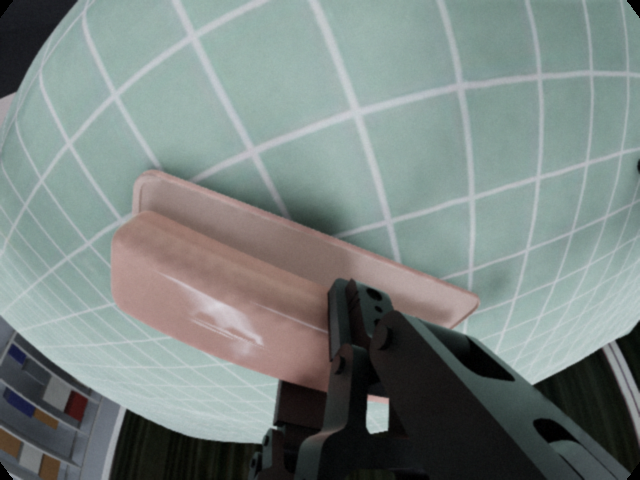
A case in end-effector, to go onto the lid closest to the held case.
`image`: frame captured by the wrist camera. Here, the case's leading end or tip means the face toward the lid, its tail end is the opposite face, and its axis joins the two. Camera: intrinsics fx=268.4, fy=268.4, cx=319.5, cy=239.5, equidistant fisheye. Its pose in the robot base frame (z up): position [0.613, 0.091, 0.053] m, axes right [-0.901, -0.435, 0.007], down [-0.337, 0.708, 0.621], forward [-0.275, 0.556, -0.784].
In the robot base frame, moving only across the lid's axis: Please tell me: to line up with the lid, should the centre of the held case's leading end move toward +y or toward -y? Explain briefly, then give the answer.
Move to the right ≈ 0.8 mm, along [-0.88, -0.47, 0.00]
Move away from the viewer ≈ -8.7 mm, along [-0.47, 0.88, 0.00]
y: 0.8 × -0.47 + -8.7 × 0.88 = -8.0 mm
Answer: -y

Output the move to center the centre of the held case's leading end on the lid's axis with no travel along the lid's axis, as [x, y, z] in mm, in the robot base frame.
[3.3, -8.1, 0.0]

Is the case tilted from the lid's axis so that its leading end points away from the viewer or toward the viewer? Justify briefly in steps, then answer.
If it were straight, the case would be seen about 58° from end-on
It's seen about 45° from end-on
Its tail end leans 58 - 45 = 13° toward the viewer, so its leading end points away from the viewer
Answer: away

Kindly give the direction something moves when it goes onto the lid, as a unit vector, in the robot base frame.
[0.00, 0.00, -1.00]

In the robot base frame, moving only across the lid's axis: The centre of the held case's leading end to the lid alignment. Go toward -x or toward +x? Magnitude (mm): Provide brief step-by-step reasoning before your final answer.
Move to the right ≈ 0.8 mm, along [-0.88, -0.47, 0.00]
Move away from the viewer ≈ -8.7 mm, along [-0.47, 0.88, 0.00]
x: 0.8 × -0.88 + -8.7 × -0.47 = 3.4 mm
Answer: +x, 3.4 mm

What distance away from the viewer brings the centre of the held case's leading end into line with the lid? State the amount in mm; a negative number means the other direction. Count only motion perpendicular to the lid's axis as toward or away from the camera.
-8.7

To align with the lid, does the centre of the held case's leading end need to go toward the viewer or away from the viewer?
toward

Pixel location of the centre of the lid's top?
(326, 284)

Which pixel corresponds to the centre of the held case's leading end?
(326, 330)

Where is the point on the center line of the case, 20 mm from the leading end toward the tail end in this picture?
(326, 364)

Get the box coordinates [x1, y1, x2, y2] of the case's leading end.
[131, 211, 483, 386]

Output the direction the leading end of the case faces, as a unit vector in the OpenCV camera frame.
[0.00, -0.43, 0.90]

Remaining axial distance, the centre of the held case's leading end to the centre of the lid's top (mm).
20.1 mm

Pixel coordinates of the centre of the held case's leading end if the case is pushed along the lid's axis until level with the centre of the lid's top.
(325, 296)

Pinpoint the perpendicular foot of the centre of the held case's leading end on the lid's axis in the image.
(327, 319)

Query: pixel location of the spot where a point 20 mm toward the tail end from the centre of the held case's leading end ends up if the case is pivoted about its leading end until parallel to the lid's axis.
(327, 370)
